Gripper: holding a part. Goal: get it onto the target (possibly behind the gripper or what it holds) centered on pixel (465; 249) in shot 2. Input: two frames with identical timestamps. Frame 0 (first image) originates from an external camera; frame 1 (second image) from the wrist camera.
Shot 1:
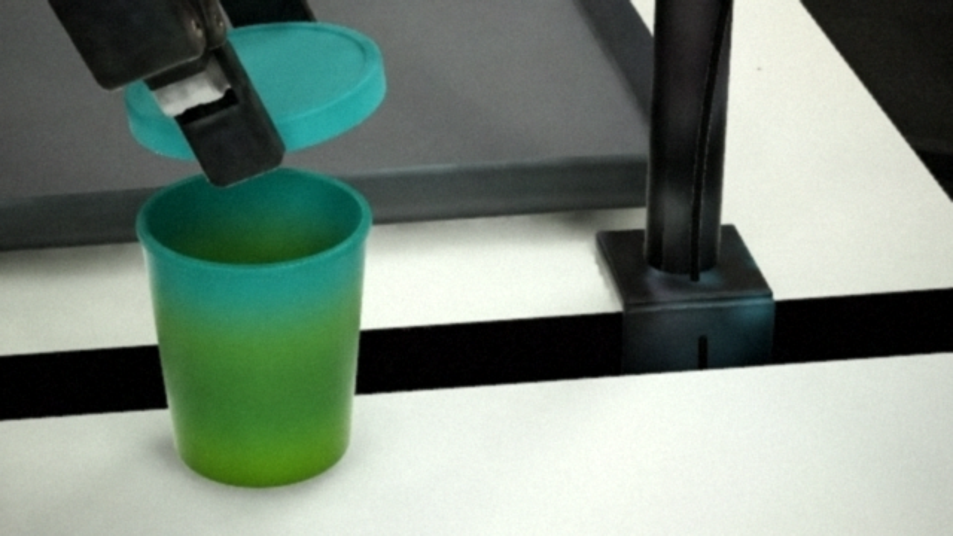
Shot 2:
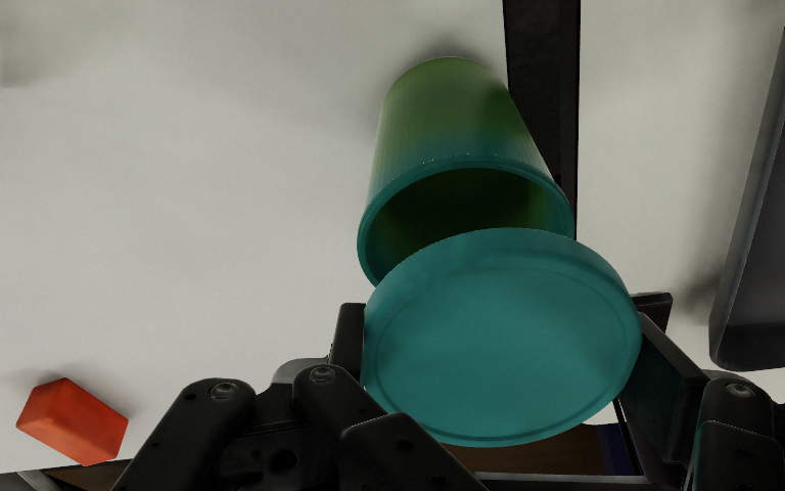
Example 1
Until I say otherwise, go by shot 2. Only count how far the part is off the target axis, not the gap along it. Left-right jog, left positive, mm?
4 mm
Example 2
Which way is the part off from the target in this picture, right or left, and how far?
Right, 4 mm
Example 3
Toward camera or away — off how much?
3 mm away from the camera.
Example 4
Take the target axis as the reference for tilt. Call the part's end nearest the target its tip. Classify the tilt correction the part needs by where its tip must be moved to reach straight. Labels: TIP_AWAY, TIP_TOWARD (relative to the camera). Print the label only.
TIP_TOWARD
